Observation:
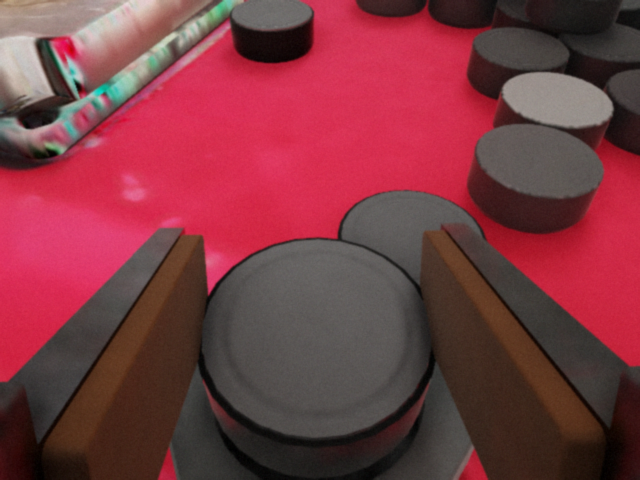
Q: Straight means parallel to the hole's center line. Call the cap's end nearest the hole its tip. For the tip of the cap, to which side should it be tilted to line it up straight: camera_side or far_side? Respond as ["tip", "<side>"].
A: ["tip", "camera_side"]
